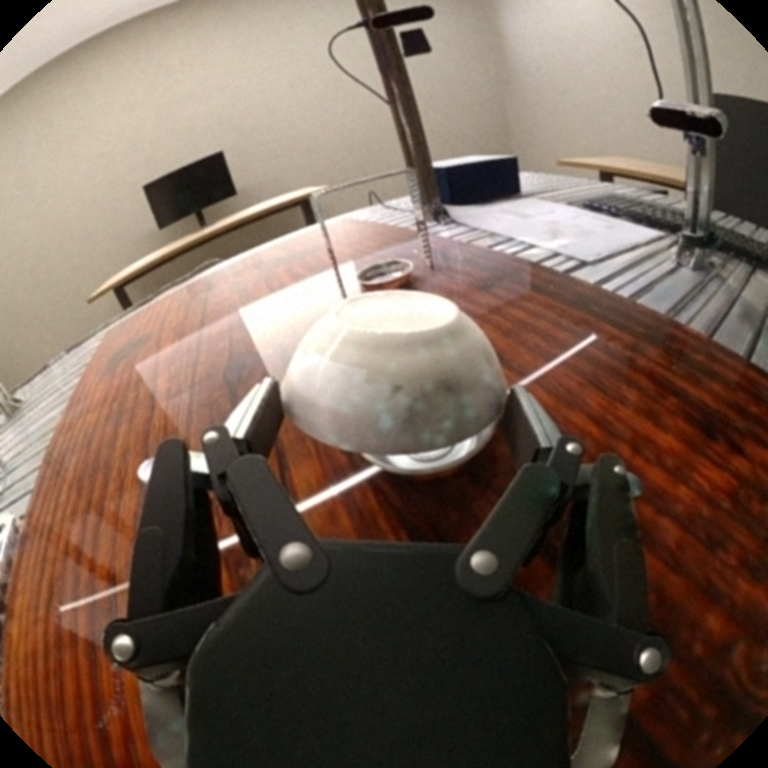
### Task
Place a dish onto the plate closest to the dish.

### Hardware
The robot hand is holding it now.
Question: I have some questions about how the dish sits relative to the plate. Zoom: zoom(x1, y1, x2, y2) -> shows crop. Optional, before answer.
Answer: zoom(220, 230, 580, 590)
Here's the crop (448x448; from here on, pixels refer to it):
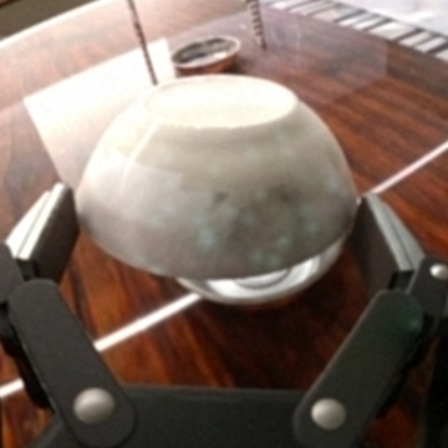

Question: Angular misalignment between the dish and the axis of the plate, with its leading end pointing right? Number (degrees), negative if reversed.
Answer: -12.1

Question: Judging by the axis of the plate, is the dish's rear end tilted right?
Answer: Yes

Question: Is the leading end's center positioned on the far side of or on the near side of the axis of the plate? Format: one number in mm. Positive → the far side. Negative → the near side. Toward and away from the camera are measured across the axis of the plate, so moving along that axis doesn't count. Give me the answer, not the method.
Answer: -6.0

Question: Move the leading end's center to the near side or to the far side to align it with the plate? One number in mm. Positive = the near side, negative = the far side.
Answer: -6.0

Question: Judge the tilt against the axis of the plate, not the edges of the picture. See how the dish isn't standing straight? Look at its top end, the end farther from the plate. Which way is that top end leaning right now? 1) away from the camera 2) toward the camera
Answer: 1

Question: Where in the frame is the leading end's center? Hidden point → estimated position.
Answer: [218, 183]

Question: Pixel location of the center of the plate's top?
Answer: [252, 225]

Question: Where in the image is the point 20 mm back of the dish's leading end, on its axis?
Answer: [218, 132]

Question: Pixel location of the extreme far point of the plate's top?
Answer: [238, 171]

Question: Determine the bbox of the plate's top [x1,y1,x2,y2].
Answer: [161, 168, 346, 302]

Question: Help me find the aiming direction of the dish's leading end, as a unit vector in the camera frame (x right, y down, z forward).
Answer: [0.01, 0.85, 0.52]

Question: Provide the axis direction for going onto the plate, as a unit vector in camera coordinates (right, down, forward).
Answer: [0.21, 0.76, 0.61]

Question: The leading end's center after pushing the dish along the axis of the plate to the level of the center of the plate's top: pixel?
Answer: [232, 240]
